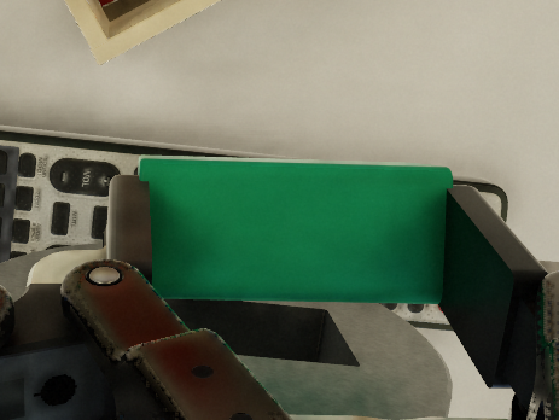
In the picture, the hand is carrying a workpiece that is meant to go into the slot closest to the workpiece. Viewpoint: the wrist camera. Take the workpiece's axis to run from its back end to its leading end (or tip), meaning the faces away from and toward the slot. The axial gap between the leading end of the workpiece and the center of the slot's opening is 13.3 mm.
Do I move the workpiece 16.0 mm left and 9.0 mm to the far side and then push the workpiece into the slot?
Not yet. Tilt the workpiece's back end 7.0 degrees right and 9.7 degrees to the near side, pivoting on its leading end. Then make that move, and guide it straight in.

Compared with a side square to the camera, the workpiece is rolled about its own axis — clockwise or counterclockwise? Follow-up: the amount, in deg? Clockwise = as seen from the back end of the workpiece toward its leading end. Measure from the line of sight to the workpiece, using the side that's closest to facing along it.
counterclockwise, 10.5 degrees

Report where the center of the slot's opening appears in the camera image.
(200, 321)

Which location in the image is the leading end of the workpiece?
(282, 291)

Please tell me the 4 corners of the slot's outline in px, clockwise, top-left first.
(60, 282), (326, 309), (361, 366), (49, 336)

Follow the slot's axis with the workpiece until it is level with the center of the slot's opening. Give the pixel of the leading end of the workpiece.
(272, 351)
